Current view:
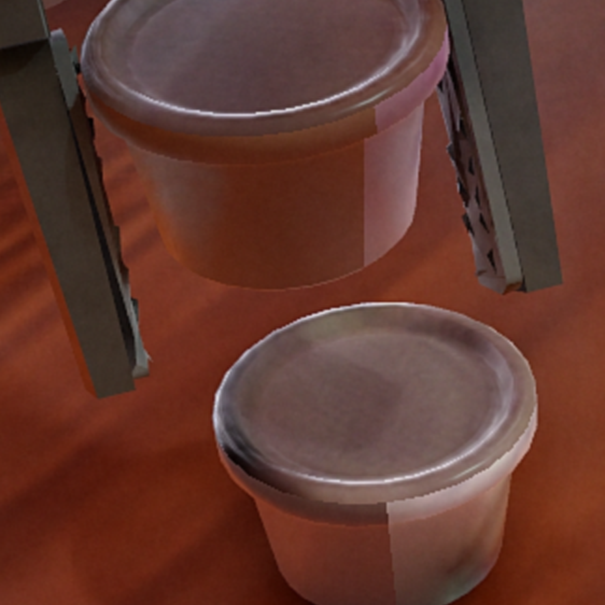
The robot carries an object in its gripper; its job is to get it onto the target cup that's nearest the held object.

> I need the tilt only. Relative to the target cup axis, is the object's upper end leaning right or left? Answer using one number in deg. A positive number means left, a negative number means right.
1

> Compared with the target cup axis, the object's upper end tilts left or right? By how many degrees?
Left, 1 degree

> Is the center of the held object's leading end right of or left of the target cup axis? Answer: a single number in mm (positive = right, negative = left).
-7.9

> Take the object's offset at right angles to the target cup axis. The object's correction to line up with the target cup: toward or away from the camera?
Away

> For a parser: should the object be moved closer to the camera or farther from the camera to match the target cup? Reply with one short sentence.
It should be moved farther from the camera.

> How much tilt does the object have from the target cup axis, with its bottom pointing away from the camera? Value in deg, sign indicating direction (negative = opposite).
1

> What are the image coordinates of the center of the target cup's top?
[373, 393]

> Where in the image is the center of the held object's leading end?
[288, 219]

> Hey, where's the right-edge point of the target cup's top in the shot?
[535, 375]

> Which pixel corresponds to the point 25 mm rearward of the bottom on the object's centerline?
[262, 34]

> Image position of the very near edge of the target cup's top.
[386, 496]

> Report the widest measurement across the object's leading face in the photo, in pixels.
256 px

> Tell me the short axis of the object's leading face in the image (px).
144 px

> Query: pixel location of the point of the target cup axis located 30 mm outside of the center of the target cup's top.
[352, 193]

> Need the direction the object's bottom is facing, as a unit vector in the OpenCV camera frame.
[0.08, 0.75, 0.66]

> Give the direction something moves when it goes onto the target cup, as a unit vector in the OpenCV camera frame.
[0.07, 0.76, 0.65]

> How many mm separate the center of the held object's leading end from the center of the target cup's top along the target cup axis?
30.2 mm

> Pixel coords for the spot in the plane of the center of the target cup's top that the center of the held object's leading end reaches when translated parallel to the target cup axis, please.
[313, 421]

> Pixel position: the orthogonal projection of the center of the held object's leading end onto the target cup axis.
[352, 192]
